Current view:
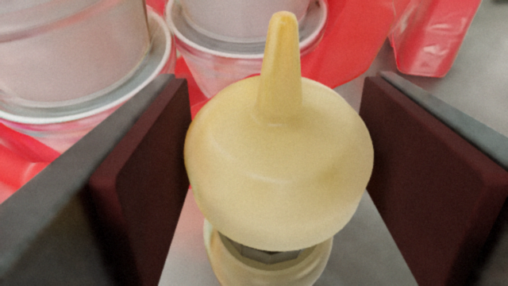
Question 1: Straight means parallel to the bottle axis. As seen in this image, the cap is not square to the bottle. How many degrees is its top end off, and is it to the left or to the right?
2 degrees, to the left

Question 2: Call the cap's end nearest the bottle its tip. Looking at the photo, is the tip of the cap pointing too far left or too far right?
It's pointing too far right.

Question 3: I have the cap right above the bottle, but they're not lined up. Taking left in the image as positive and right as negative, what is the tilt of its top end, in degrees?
2°

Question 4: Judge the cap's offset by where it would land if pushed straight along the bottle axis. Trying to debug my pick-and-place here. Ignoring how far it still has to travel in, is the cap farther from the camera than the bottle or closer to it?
Closer

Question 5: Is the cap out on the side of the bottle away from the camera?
No

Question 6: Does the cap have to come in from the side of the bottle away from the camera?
No

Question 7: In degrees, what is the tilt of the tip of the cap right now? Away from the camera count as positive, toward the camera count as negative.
-7°

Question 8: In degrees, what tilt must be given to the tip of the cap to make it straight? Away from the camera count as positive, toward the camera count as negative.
+7°

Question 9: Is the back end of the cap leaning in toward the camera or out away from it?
away
